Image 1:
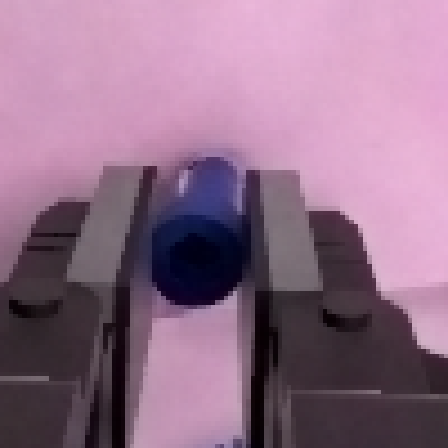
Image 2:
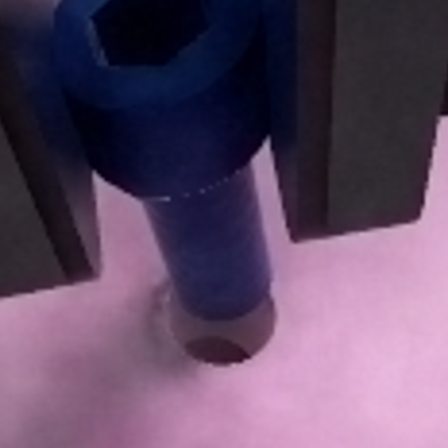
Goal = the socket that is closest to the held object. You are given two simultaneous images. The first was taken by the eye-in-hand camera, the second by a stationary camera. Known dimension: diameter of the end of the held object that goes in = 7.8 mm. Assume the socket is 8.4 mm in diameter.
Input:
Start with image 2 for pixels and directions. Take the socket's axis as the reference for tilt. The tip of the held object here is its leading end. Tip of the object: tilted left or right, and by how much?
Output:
Right by 13.1°
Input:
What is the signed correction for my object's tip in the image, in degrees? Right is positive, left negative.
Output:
-13.1°
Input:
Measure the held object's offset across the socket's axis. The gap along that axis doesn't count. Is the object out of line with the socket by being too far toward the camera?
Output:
No
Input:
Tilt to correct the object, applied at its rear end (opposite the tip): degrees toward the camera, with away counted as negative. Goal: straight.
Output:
1.5°
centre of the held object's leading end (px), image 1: (214, 181)
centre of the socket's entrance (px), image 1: (209, 184)
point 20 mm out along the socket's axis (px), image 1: (227, 255)
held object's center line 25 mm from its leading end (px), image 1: (196, 256)
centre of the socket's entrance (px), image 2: (221, 314)
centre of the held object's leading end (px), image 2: (223, 280)
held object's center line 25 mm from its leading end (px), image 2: (156, 42)
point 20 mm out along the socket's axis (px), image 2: (244, 162)
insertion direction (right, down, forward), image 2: [0.04, 0.32, 0.94]
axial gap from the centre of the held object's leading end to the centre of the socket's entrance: 2.3 mm
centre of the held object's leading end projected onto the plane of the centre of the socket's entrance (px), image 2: (221, 295)
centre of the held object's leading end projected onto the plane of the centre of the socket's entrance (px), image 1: (212, 173)
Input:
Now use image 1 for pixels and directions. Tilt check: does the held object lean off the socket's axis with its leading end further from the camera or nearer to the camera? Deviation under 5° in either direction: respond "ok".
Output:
further
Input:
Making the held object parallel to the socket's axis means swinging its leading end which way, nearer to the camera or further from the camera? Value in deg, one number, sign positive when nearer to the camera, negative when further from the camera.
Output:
8.2
